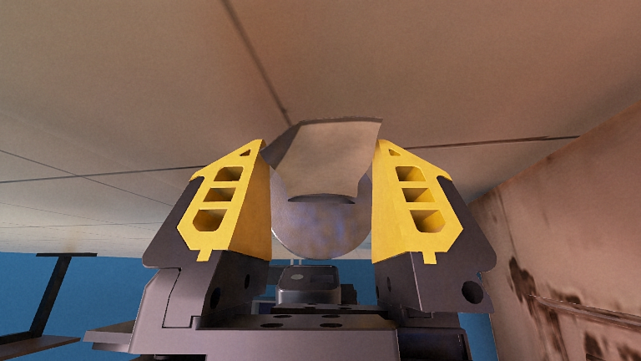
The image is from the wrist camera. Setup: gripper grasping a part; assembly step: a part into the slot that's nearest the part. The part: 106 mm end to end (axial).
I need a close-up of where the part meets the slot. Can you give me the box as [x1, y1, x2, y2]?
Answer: [250, 100, 380, 230]
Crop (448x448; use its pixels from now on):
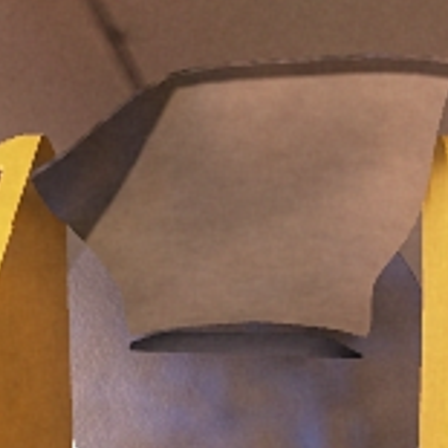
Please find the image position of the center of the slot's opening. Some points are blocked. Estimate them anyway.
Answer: (247,343)
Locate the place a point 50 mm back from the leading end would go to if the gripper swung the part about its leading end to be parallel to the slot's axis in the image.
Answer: (274,246)
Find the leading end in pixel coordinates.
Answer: (248,328)
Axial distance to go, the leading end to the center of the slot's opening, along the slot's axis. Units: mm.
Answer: 4.7 mm
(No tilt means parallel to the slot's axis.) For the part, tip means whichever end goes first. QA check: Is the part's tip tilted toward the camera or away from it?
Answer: The tip is tilted 2.0° away from the camera.
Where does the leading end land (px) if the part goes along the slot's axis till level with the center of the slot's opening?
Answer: (246,334)
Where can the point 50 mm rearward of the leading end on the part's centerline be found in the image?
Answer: (250,248)
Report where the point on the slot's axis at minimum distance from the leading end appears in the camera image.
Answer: (249,337)
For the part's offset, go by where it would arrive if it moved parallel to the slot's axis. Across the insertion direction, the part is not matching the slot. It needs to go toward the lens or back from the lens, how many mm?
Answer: Toward the lens, 2.2 mm.
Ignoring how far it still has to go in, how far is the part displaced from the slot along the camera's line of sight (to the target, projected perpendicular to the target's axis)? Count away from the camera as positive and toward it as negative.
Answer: +2.2 mm
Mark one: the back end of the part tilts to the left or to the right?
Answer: left
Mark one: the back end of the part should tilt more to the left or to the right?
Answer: right
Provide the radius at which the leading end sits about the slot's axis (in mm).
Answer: 2.3 mm
